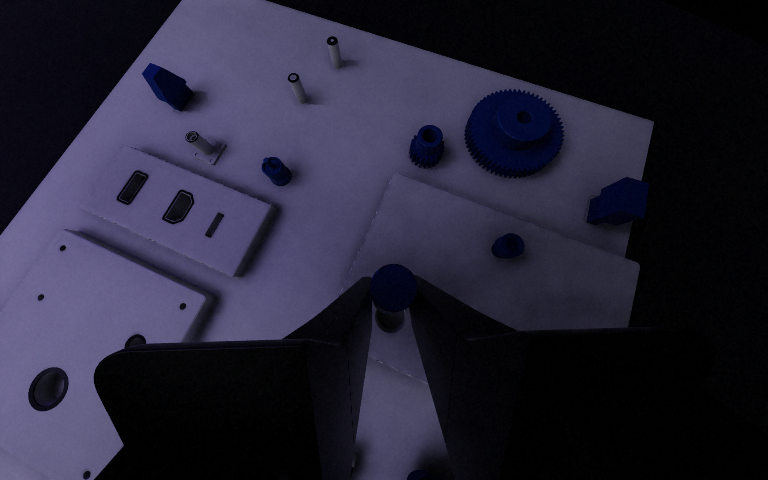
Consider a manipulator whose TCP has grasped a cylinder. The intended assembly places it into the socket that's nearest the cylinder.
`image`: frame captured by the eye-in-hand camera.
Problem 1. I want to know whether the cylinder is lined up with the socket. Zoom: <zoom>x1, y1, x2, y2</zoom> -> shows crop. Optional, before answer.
<zoom>340, 250, 460, 370</zoom>
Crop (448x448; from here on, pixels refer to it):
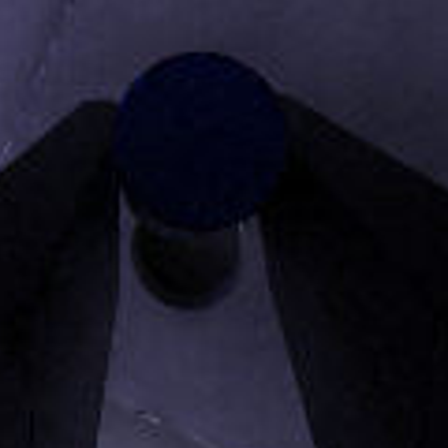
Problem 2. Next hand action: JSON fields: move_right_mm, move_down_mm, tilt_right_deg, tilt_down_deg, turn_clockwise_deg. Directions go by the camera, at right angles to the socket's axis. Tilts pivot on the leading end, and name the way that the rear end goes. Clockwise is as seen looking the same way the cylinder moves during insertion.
{"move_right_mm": 1.3, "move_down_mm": 9.9, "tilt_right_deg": -3, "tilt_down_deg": 6, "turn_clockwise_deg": 0}
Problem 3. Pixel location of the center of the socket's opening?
(189, 248)
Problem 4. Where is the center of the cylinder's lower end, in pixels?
(179, 180)
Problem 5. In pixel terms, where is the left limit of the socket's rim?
(131, 248)
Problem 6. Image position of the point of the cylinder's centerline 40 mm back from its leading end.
(195, 149)
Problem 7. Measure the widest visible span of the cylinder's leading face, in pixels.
116 px
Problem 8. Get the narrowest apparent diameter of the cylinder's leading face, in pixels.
112 px
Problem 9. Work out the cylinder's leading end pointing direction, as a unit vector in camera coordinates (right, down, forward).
[-0.02, 0.31, 0.95]
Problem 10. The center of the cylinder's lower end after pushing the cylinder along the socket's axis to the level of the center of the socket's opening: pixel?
(179, 179)
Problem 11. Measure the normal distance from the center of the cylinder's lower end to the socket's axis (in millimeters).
10.0 mm
